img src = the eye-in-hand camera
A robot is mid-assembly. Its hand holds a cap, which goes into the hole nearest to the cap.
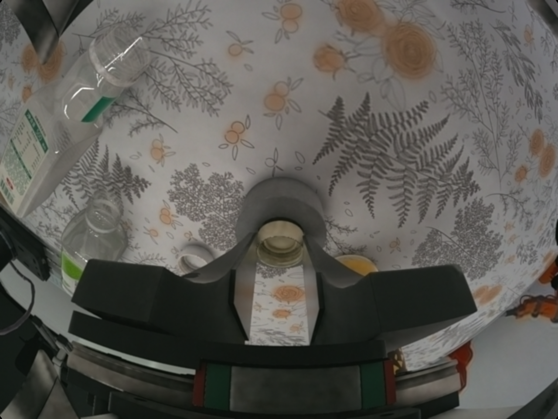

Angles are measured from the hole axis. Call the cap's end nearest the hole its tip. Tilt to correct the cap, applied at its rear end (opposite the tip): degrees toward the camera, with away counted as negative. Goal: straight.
8°
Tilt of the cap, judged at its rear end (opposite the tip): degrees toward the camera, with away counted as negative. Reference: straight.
-8°
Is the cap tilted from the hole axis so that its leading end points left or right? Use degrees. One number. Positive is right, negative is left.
-1
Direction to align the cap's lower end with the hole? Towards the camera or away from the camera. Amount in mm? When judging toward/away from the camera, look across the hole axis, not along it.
away, 3.0 mm
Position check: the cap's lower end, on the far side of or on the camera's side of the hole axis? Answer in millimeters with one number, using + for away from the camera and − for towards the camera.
-3.0
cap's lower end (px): [280, 237]
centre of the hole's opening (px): [280, 237]
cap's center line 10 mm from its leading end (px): [280, 249]
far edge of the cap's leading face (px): [279, 252]
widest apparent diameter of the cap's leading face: 46 px
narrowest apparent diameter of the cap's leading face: 32 px
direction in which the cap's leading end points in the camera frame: [0.03, -0.64, 0.76]
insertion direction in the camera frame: [0.04, -0.53, 0.85]
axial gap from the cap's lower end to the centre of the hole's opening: 4.2 mm
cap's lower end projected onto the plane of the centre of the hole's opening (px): [280, 233]
